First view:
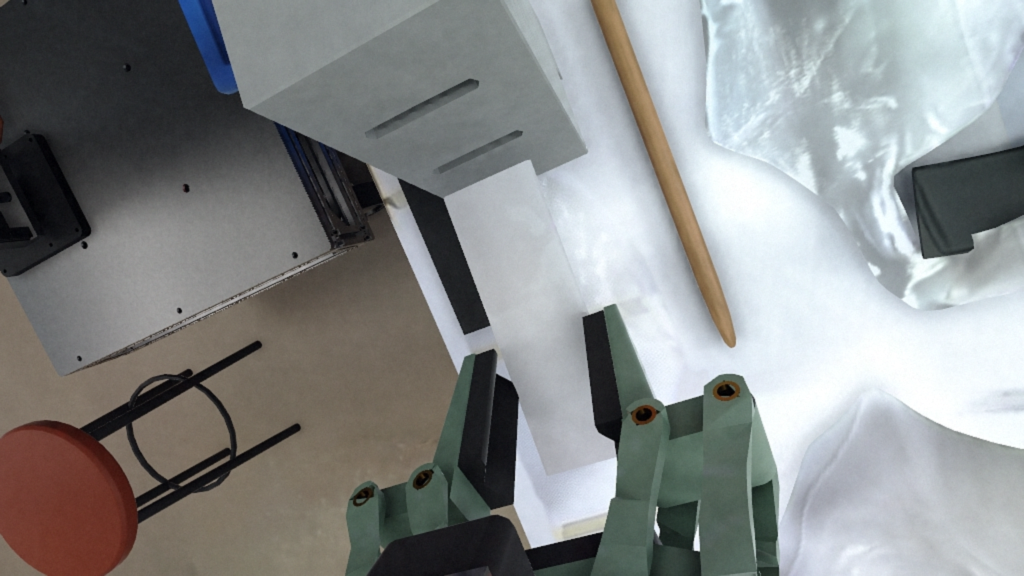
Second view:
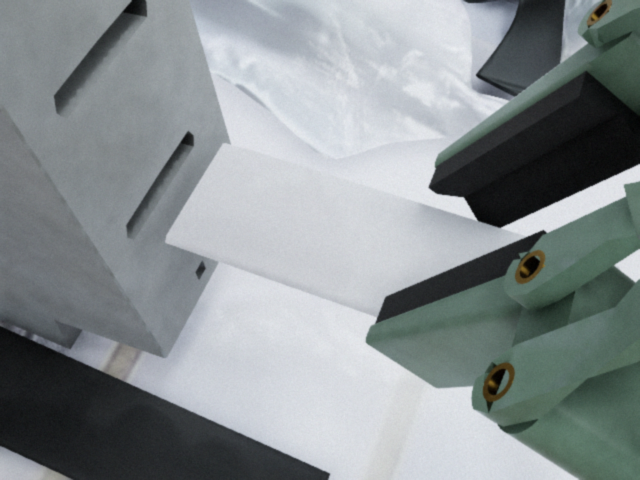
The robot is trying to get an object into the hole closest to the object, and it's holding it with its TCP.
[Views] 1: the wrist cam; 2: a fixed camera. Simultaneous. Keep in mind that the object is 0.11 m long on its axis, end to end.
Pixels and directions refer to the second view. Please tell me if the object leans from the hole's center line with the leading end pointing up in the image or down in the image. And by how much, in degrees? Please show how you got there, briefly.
Leading end at (196, 190)
50 mm back along its center line: (370, 247)
If it were straight, that would be at (371, 237)
The difference has a component of 10.7 px down in the image
At about 3.94 px/mm, that's 10.7 / 3.94 = 2.7 mm
Its rear end leans asin(2.7 / 50) = 3° that way, so its leading end points up in the image
So: Up, 3°
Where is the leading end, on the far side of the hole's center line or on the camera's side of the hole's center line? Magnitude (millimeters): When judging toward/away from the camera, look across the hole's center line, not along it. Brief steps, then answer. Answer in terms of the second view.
The second view: leading end at (196, 190), hole at (161, 183)
The first view: leading end at (485, 179), hole at (476, 152)
Let g be the gap along the axis, d the offset away from the second view's camera, and s the offset downward in the second view
s ≈ -0.6 mm
In the second view it looks 9.4 mm out along the axis: 0.87 g + 0.5 d = 9.4
In the first view it looks -0.1 mm across the axis (right is positive): 0.72 d - 0.69 s = -0.1
Solving: g = 11.2 mm, d = -0.7 mm
So: Camera's side, 0.7 mm
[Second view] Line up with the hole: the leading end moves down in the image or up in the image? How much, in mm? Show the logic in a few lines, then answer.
Leading end at (196, 190), hole at (161, 183)
Gap along the axis ≈ 11.1 mm
Pushed straight in, it lands at (161, 181)
Its miss has a component of 2.0 px up in the image
Scale that way ≈ 3.62 px/mm
Offset = 2.0 / 3.62 = 0.6 mm
So: Down, 0.6 mm
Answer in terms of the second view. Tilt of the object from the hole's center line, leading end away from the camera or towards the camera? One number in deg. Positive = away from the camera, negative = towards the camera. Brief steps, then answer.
If it were straight, the object would be seen about 63° from end-on
It's seen about 67° from end-on
Its rear end leans 67 - 63 = 4° away from the camera, so its leading end points towards the camera
So: -4
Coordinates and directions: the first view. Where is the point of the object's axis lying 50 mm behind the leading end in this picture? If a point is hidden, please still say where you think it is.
(533, 306)
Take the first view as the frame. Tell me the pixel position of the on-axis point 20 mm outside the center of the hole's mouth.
(494, 202)
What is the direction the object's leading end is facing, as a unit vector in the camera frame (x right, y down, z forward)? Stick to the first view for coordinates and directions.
[-0.35, -0.94, 0.04]
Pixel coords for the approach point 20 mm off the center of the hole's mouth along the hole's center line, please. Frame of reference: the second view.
(226, 200)
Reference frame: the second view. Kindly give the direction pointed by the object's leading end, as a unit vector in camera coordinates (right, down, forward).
[-0.93, -0.31, 0.20]
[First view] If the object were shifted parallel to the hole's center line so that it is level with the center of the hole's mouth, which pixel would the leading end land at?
(476, 152)
